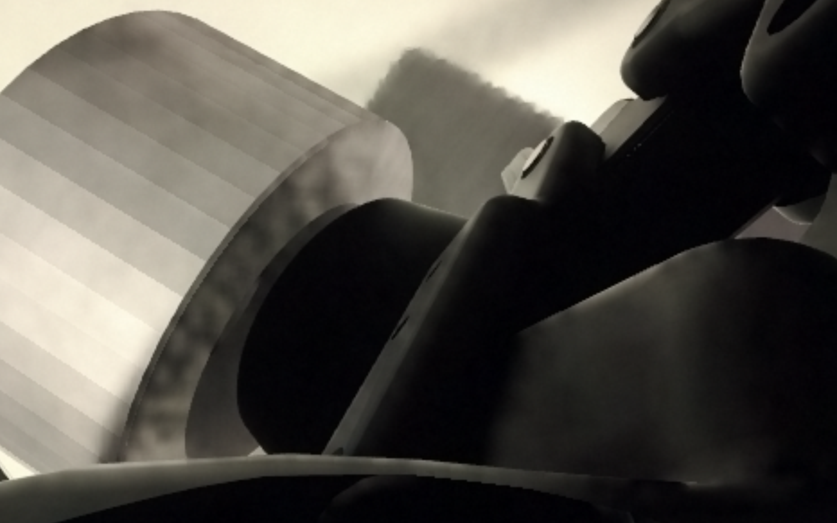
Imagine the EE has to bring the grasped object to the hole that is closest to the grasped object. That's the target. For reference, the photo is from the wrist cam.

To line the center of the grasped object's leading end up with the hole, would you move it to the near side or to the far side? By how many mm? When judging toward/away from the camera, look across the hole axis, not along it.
Far side, 13 mm
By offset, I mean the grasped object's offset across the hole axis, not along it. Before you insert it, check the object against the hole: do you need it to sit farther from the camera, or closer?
Farther
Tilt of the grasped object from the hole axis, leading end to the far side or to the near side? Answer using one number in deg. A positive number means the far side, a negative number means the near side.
11
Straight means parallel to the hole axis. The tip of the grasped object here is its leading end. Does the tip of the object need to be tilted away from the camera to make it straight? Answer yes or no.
no
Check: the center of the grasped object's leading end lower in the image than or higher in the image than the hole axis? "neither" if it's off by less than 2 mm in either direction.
Higher
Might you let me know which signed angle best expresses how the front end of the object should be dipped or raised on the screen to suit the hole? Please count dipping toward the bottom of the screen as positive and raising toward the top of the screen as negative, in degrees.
+3°
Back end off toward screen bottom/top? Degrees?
Toward screen bottom, 3°
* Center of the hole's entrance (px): (288, 341)
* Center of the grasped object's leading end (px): (336, 321)
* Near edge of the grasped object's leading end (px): (273, 276)
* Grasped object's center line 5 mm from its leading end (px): (358, 335)
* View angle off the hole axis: 71°
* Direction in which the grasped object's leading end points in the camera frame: [-0.78, -0.51, 0.36]
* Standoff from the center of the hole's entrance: 10 mm
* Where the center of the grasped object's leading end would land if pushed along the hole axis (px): (289, 293)
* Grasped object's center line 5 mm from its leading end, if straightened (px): (360, 335)
